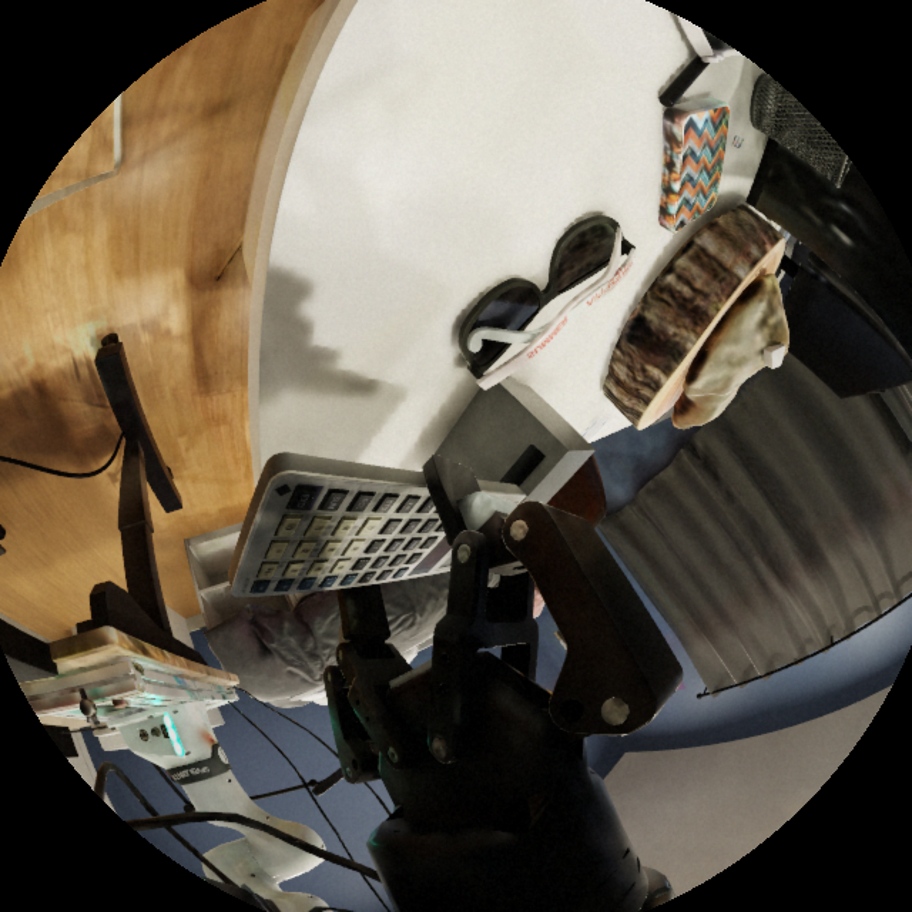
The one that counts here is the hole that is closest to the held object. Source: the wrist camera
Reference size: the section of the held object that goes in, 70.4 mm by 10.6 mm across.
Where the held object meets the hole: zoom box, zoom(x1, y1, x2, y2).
zoom(170, 350, 610, 790)
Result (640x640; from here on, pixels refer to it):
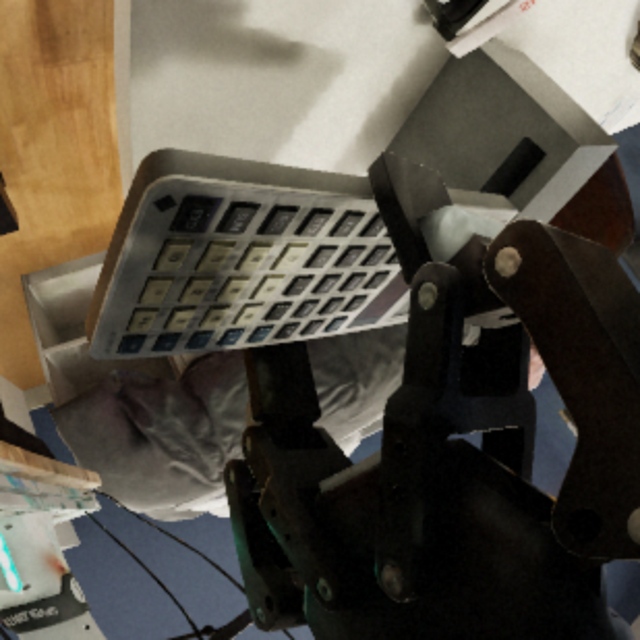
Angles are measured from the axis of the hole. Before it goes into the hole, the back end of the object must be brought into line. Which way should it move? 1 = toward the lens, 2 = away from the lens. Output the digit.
2
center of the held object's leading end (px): (453, 262)
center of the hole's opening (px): (487, 201)
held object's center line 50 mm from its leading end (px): (366, 268)
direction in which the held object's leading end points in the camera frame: [0.62, 0.13, 0.77]
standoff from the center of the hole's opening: 36.2 mm
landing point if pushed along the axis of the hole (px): (498, 246)
